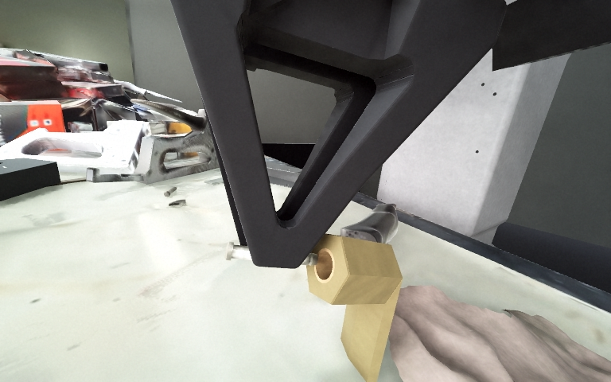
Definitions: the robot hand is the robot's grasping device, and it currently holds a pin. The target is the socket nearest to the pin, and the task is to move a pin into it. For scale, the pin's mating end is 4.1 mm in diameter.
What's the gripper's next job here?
Swing the pin's rear end 16° toward the camera, pivoting on its leading end. Move the pin 3.4 mm toward the camera. Then push it straight in.

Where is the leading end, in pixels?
[316, 259]

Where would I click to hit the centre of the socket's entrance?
[323, 265]

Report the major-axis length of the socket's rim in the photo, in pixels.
29 px

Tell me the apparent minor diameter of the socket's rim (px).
17 px

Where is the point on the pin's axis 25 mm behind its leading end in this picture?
[240, 252]

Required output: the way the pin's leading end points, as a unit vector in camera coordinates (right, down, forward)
[0.95, 0.17, 0.25]

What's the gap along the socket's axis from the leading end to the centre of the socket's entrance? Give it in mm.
0.8 mm

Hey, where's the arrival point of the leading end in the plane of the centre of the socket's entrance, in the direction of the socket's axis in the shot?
[318, 259]

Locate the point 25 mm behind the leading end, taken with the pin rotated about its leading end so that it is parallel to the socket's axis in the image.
[244, 252]

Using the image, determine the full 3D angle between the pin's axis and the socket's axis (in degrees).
16°
